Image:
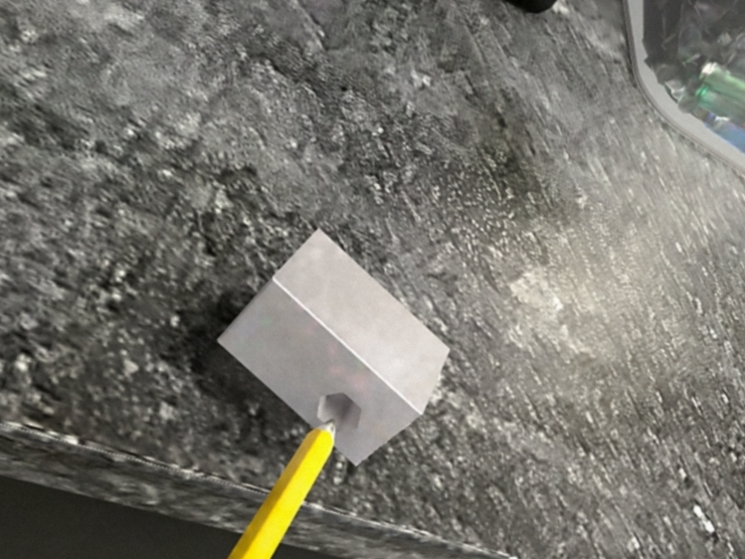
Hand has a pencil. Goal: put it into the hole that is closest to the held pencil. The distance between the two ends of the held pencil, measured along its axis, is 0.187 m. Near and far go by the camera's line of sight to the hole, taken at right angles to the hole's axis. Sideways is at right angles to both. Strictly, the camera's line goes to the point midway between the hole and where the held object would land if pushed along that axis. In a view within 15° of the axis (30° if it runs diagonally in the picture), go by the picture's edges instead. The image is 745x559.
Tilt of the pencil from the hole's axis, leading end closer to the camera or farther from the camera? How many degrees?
farther, 5°
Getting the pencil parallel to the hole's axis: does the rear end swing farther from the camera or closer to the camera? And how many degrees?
farther, 5°
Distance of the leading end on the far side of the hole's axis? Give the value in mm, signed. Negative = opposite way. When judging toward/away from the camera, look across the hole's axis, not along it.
-2.0
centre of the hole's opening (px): (338,412)
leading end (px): (332,421)
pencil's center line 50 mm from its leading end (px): (264,533)
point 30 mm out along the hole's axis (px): (300,478)
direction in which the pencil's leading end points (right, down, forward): [0.34, -0.42, 0.84]
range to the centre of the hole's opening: 21.7 cm
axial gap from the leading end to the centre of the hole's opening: 7.0 mm
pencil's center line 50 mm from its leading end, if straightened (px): (258,547)
